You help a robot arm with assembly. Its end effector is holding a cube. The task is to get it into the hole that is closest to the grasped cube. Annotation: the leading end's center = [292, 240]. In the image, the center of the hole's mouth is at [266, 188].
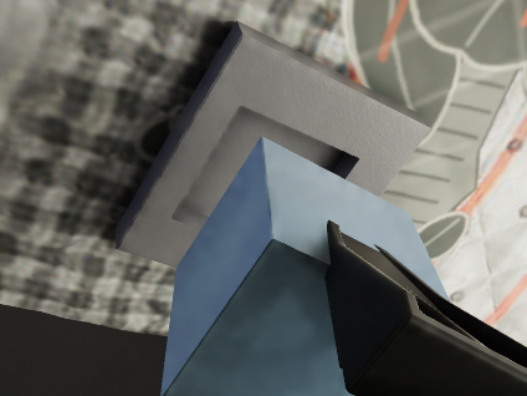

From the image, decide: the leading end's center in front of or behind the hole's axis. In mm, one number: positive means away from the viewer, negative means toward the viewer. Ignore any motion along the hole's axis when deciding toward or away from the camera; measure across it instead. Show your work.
Leading end at [292, 240], hole at [266, 188]
Gap along the axis ≈ 53.8 mm
Pushed straight in, it lands at [263, 159]
Its miss has a component of 27.6 px toward the viewer
Scale that way ≈ 1.92 px/mm
Offset = 27.6 / 1.92 = 14.4 mm
Answer: -14.4

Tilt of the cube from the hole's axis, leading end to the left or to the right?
right

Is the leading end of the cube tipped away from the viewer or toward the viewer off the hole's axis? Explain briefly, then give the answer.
Leading end at [292, 240]
50 mm back along its center line: [307, 340]
If it were straight, that would be at [331, 349]
The difference has a component of 15.2 px toward the viewer
At about 2.36 px/mm, that's 15.2 / 2.36 = 6.4 mm
Its rear end leans asin(6.4 / 50) = 7° that way, so its leading end points away from the viewer
Answer: away
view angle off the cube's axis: 34°
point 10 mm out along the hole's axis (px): [270, 201]
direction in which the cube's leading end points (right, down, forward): [-0.08, -0.42, 0.91]
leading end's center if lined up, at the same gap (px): [294, 271]
